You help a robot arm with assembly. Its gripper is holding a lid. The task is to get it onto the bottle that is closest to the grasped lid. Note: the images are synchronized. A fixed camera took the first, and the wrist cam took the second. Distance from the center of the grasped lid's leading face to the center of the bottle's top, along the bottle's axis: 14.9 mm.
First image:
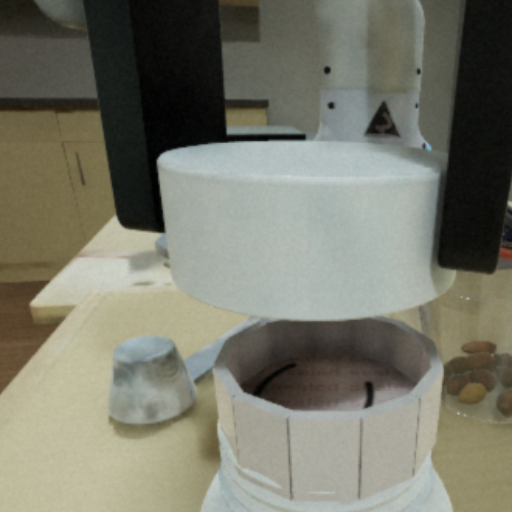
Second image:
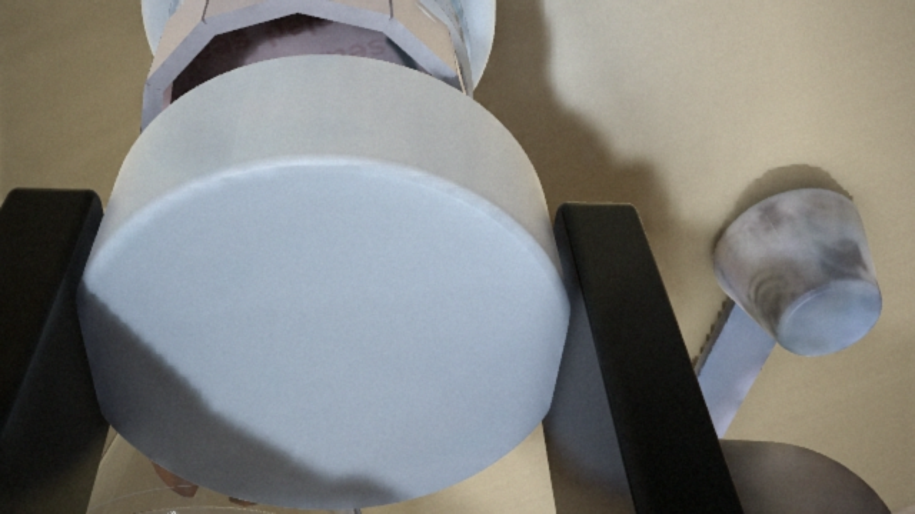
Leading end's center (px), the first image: (315, 263)
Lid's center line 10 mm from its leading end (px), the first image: (315, 201)
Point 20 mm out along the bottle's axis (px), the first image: (328, 237)

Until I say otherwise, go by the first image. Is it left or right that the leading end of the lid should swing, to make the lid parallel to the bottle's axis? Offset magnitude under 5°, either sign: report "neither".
neither
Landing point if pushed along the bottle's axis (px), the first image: (316, 345)
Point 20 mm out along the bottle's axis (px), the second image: (304, 267)
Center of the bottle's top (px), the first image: (329, 352)

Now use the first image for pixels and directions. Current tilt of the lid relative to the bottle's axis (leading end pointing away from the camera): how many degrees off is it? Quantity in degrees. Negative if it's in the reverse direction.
1
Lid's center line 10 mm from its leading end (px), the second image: (332, 314)
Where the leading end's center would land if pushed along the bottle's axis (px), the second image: (336, 167)
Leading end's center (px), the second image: (335, 248)

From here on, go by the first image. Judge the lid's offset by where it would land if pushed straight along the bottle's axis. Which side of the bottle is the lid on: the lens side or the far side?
the far side

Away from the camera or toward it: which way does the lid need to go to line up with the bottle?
toward
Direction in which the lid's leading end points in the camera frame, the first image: [-0.02, 0.90, 0.43]
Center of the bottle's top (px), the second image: (310, 155)

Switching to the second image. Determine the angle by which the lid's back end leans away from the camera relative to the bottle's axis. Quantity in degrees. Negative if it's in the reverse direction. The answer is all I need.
0

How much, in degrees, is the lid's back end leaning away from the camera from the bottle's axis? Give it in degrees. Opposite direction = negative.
0
